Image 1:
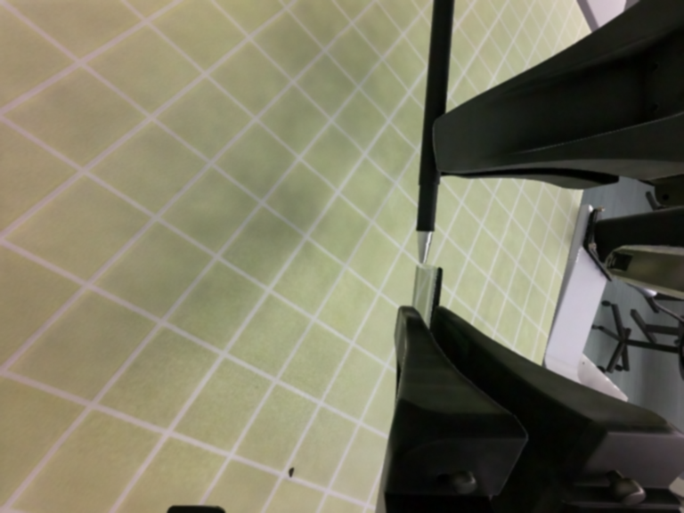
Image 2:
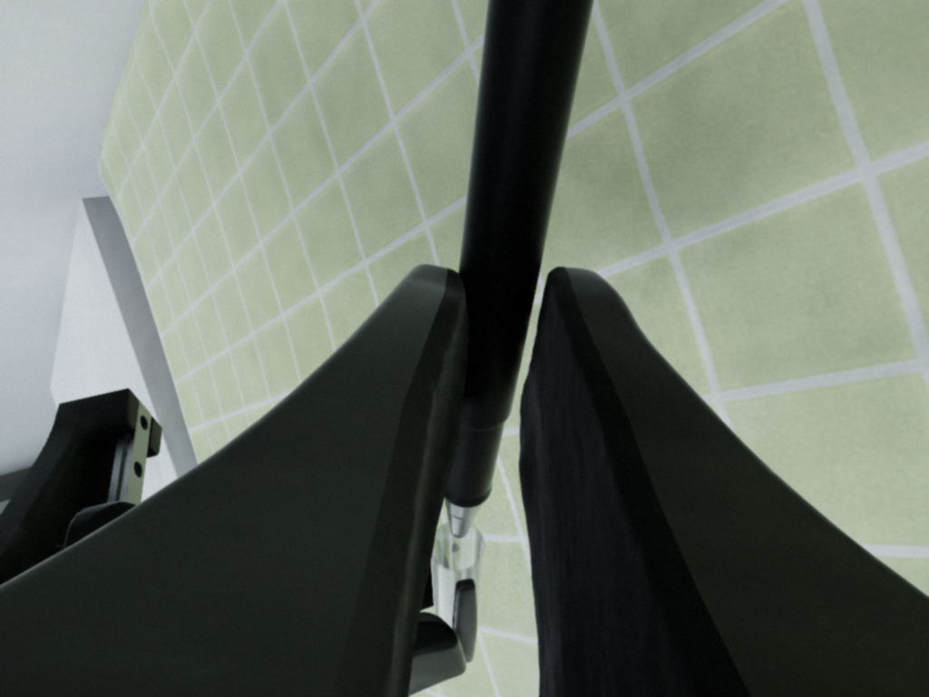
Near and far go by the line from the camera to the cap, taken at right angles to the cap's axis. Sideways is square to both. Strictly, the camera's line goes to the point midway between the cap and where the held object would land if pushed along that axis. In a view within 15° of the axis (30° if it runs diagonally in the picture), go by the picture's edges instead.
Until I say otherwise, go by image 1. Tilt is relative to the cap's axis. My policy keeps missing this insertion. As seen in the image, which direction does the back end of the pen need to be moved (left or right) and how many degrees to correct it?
Right, 2 degrees
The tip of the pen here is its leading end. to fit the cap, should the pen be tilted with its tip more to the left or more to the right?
left
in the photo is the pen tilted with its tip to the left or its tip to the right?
right
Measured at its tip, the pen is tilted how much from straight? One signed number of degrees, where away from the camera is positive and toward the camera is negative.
-4°
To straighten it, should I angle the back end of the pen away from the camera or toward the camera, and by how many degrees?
Toward the camera, 4 degrees
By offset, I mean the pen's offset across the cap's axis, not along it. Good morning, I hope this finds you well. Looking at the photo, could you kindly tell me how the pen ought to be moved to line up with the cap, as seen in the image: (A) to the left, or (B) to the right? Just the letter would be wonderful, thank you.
B
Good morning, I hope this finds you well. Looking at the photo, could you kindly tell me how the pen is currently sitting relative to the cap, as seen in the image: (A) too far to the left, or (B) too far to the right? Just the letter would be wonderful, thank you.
A
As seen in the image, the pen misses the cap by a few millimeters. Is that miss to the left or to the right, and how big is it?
To the left, 2.1 mm
